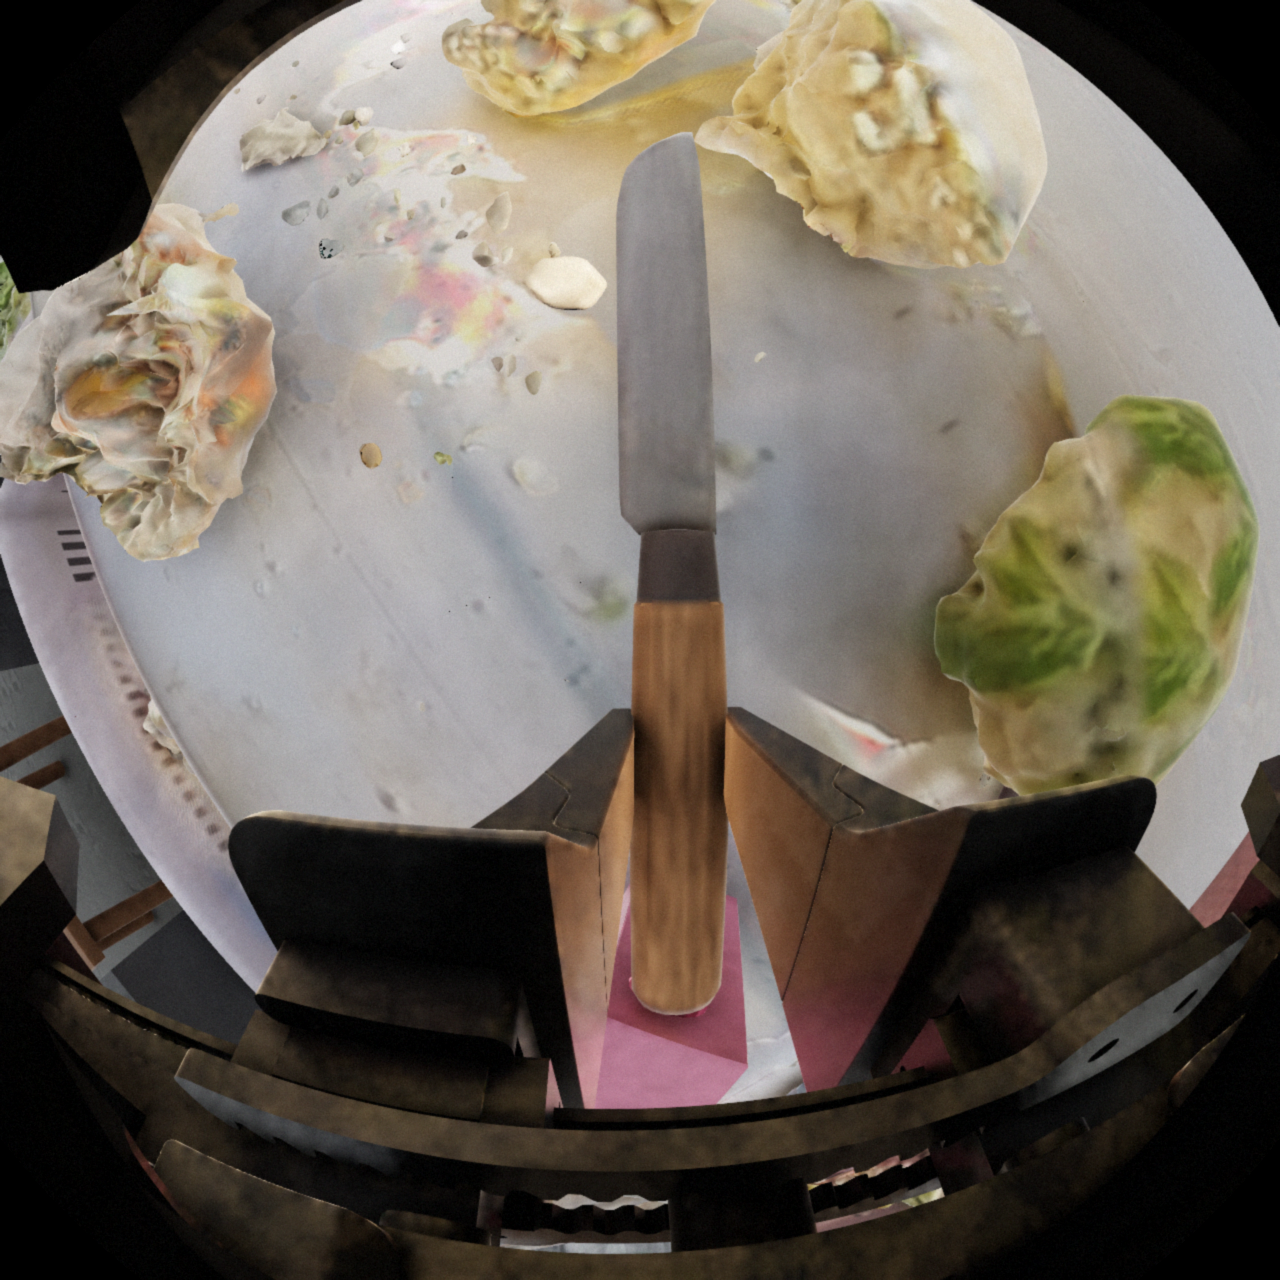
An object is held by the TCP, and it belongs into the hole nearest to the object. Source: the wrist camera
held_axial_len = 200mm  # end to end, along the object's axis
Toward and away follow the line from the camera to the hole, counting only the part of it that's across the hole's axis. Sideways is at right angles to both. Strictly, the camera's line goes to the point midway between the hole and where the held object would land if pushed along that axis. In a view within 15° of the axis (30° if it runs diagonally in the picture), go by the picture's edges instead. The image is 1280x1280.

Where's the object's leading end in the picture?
(675, 998)

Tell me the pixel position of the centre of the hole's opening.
(668, 994)

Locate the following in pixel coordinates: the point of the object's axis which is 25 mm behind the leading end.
(677, 923)

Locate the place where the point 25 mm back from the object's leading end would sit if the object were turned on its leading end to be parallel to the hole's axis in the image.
(722, 925)

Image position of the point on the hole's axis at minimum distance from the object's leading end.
(676, 982)

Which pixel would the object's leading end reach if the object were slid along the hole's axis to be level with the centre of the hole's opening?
(667, 1010)

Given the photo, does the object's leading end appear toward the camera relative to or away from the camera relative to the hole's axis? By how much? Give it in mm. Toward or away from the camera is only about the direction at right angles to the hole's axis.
6.6 mm toward

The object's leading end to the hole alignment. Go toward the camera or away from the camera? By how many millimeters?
6.6 mm away

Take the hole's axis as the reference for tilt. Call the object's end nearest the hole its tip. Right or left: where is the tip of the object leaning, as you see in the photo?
right

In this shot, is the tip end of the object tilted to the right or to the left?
It's tilted to the right.

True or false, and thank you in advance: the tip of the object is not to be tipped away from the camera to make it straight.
True

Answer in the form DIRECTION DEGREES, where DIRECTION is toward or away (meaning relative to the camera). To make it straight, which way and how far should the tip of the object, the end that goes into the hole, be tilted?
toward 13
